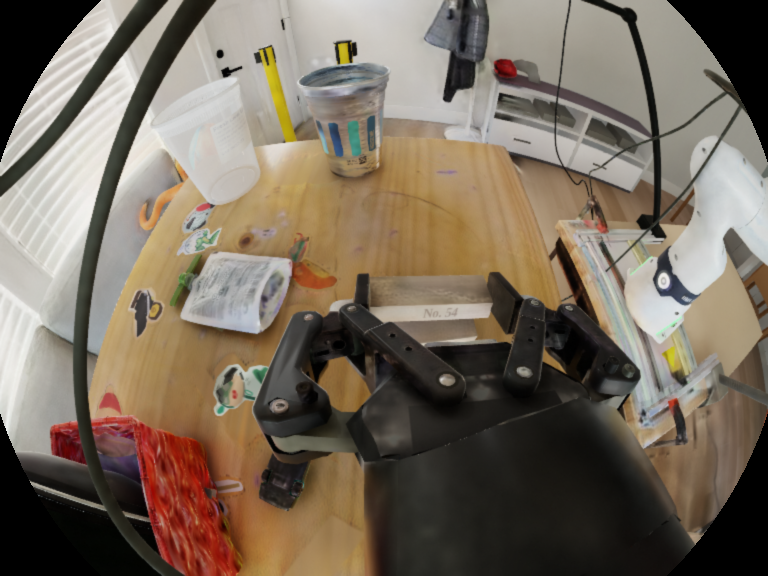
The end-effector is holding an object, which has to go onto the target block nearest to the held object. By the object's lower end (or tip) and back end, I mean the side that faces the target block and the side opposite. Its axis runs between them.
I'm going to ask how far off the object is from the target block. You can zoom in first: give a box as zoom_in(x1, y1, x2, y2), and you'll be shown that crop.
zoom_in(290, 180, 510, 400)
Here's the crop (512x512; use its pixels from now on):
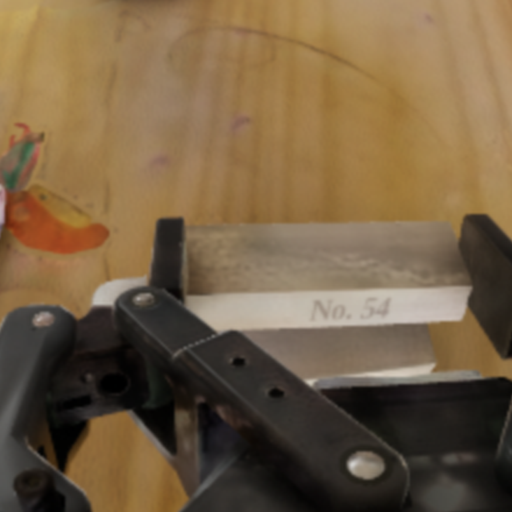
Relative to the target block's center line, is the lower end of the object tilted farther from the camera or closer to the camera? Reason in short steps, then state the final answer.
If it were straight, the object would be seen about 28° from end-on
It's seen about 42° from end-on
Its back end leans 42 - 28 = 14° farther from the camera, so its lower end points closer to the camera
Final answer: Closer
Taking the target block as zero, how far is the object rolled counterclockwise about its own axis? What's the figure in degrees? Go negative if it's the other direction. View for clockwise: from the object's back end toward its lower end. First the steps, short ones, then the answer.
Across its lower end, its midline runs from (180, 295) to (449, 287)
Matched to the target block, that would run from (181, 300) to (447, 283)
So it's rolled about 3° clockwise
Final answer: -3
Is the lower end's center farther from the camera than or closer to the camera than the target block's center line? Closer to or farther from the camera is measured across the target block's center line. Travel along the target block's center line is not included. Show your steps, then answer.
Lower end at (320, 291), target block at (305, 340)
Gap along the axis ≈ 16.8 mm
Pushed straight on, it lands at (314, 317)
Its miss has a component of 24.6 px farther from the camera
Scale that way ≈ 3.12 px/mm
Offset = 24.6 / 3.12 = 7.9 mm
Final answer: Farther
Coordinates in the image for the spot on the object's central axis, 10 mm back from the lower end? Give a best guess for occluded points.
(325, 266)
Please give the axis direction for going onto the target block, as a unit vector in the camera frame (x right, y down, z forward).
[0.04, 0.51, 0.86]
